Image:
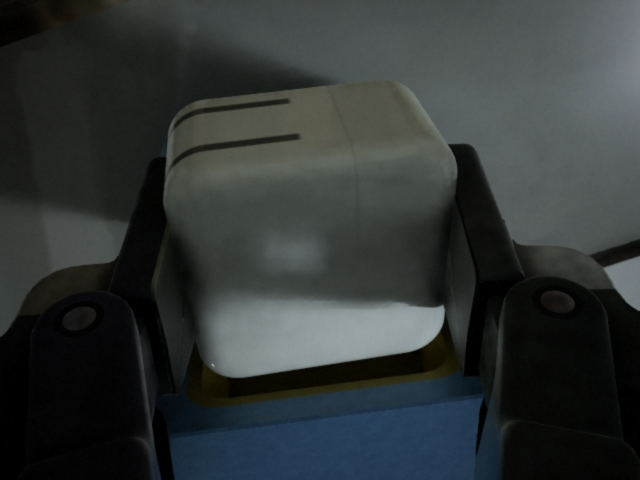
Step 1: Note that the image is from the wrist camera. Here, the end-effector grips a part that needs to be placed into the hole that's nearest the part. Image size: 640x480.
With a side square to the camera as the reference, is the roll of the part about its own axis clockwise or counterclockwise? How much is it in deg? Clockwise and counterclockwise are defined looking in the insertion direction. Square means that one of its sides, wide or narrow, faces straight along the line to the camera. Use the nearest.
6 deg counterclockwise
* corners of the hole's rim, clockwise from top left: (208, 291), (418, 265), (453, 368), (200, 401)
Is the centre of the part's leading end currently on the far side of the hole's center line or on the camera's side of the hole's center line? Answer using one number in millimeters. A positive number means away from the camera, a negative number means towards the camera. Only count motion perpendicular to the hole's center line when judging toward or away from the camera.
-1.6
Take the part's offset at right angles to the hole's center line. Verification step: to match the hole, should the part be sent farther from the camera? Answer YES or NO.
YES
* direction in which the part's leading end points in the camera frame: [0.05, 0.80, 0.60]
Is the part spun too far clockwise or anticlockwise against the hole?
anticlockwise
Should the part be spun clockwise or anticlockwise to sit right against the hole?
clockwise
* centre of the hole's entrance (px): (319, 326)
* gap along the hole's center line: 3.1 mm
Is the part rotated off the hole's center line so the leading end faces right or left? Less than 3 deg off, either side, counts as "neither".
neither
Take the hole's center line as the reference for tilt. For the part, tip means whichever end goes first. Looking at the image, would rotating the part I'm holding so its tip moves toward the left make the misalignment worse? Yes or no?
Yes
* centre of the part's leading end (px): (317, 321)
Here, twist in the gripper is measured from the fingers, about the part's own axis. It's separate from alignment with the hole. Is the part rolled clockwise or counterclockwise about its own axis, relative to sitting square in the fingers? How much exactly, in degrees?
7 deg counterclockwise
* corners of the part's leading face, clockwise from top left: (216, 293), (396, 267), (431, 354), (220, 387)
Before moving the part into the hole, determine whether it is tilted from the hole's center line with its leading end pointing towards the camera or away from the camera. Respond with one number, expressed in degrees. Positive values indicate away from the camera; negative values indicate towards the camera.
0
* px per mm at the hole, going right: 4.9
